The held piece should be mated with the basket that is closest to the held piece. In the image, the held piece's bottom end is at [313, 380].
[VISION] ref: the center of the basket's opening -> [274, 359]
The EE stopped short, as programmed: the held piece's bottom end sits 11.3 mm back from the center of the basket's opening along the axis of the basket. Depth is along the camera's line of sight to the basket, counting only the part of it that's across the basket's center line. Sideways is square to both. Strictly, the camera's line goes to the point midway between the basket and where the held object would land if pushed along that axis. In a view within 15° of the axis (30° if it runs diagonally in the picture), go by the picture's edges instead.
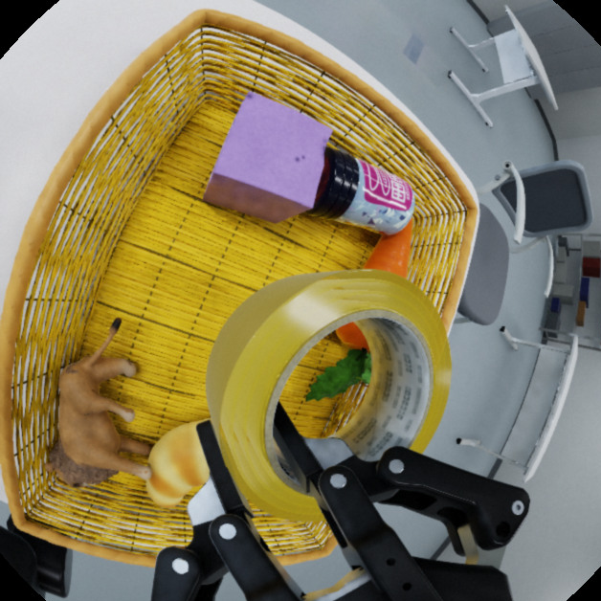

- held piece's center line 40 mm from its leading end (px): [358, 409]
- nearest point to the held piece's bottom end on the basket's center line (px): [283, 366]
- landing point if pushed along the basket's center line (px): [304, 373]

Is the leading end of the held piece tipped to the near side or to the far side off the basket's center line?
far side

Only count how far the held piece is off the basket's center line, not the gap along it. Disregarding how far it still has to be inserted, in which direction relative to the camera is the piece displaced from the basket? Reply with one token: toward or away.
away

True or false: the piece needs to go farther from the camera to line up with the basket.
False
